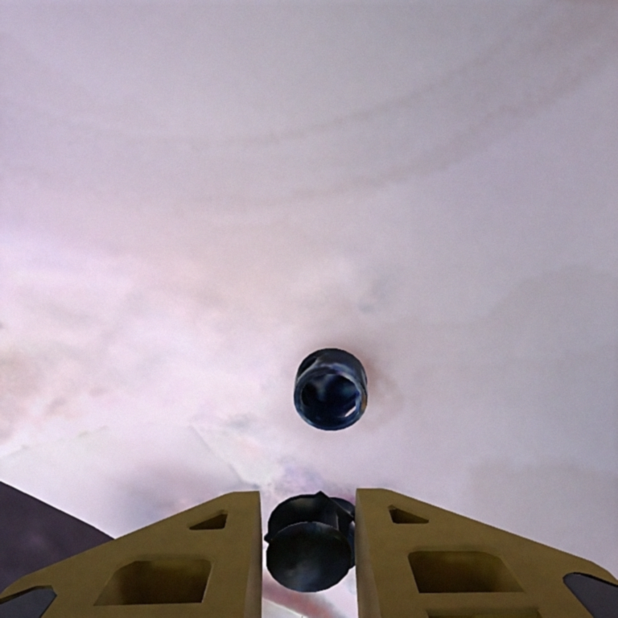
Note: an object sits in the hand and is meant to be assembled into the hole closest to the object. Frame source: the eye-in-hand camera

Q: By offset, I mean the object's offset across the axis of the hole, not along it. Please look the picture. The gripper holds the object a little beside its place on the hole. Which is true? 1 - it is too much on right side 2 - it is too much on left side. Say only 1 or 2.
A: 2
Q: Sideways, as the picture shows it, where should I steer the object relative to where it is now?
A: Further right
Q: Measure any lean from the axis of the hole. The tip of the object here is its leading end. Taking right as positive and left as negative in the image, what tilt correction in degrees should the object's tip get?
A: 4°
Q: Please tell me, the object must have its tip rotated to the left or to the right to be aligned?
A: To the right.
